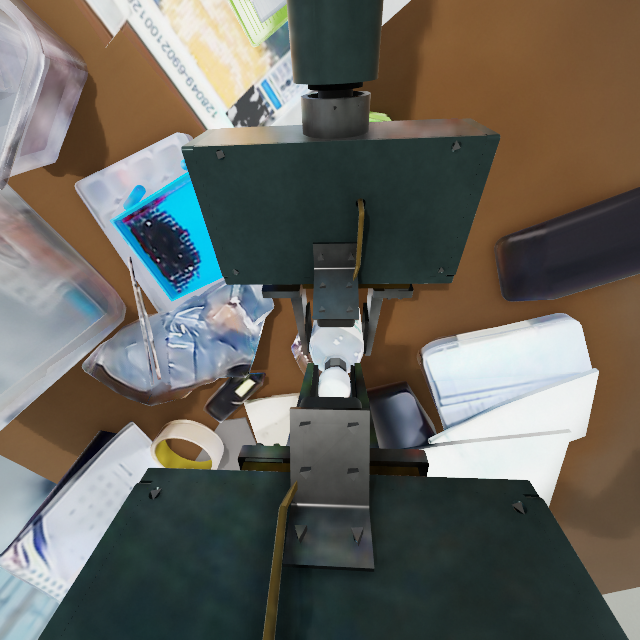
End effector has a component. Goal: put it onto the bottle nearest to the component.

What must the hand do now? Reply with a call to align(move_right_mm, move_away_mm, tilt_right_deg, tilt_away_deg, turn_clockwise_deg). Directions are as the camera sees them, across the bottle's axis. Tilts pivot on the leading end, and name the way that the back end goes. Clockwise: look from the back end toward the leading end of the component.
align(0.7, 3.0, 0, 8, 0)

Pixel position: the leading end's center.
(334, 381)

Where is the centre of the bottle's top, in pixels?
(335, 374)

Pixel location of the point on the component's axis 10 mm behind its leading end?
(334, 389)

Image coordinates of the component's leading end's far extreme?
(334, 395)

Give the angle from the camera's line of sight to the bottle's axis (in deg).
39

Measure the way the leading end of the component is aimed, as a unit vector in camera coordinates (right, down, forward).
[0.07, -0.35, 0.94]

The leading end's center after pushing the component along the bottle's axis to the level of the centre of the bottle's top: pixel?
(334, 371)
